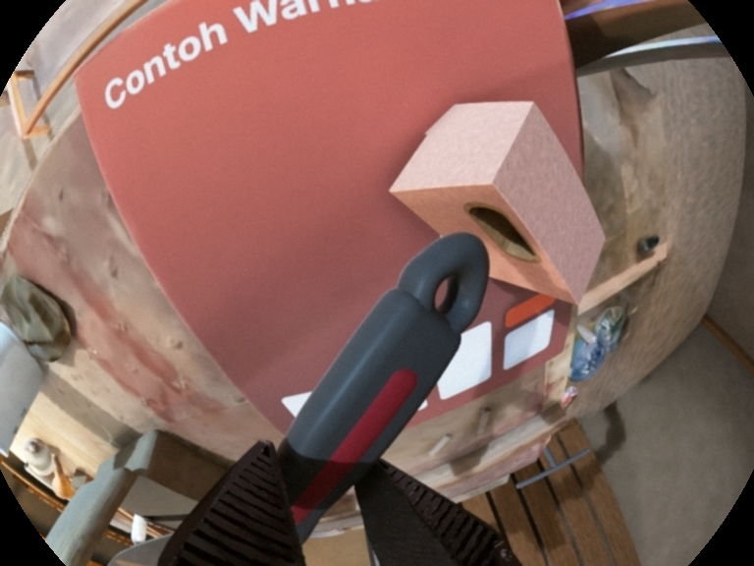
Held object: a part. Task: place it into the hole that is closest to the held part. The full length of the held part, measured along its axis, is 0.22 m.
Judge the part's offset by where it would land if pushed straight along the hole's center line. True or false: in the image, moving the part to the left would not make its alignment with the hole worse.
False
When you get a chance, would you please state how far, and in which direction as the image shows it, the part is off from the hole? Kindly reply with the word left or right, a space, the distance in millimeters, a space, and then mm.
left 7 mm
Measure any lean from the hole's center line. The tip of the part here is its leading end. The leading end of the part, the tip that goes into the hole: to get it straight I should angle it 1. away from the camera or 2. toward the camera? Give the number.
2
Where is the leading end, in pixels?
(476, 237)
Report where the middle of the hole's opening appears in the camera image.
(504, 234)
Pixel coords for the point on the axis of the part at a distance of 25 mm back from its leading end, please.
(433, 306)
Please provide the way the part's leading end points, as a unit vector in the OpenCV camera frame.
[0.56, -0.82, 0.10]
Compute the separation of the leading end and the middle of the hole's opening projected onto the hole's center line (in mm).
6
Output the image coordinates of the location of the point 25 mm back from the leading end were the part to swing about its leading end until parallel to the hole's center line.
(434, 307)
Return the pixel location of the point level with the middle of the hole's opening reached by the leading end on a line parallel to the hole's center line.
(484, 222)
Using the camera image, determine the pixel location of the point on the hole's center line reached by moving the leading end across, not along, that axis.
(495, 250)
